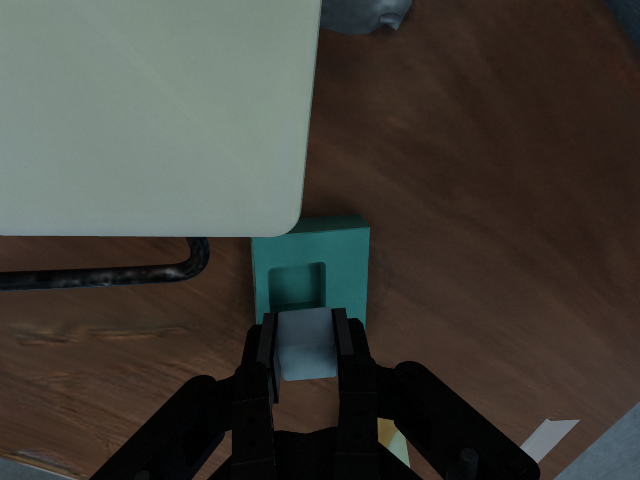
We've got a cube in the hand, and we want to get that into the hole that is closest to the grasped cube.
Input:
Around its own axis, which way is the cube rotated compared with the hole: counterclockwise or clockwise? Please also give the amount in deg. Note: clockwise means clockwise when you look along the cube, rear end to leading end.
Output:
Counterclockwise, 5°

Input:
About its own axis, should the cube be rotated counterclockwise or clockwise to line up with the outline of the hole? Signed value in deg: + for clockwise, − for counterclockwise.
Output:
5

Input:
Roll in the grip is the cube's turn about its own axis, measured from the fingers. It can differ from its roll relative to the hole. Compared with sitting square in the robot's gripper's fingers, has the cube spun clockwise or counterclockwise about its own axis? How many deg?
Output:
Counterclockwise, 1°

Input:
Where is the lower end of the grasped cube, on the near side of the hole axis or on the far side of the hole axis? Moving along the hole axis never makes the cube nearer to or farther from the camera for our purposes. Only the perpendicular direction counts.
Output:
Far side

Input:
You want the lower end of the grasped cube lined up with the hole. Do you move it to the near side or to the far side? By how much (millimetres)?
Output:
Near side, 3 mm

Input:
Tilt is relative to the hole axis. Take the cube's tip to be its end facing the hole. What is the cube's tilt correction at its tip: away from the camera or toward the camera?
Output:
The tip needs 13° away from the camera.

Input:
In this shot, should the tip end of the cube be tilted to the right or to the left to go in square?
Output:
It should be tilted to the left.
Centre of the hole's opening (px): (297, 291)
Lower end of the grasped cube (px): (305, 325)
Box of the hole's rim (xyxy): [267, 261, 325, 319]
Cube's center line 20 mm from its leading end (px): (306, 361)
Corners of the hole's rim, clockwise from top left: (267, 267), (325, 261), (325, 313), (270, 319)
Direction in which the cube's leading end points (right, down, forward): [-0.05, -0.64, 0.76]
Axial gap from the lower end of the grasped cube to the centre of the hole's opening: 27 mm
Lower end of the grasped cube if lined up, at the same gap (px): (306, 320)
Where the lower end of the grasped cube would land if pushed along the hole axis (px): (296, 296)
